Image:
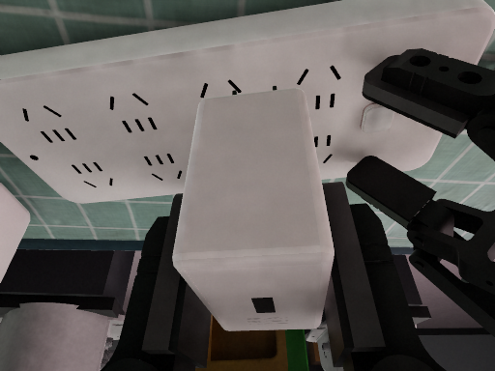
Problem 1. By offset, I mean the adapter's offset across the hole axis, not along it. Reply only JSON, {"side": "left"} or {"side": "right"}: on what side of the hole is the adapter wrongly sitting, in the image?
{"side": "right"}
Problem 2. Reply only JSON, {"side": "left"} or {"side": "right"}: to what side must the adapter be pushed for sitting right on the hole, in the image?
{"side": "left"}
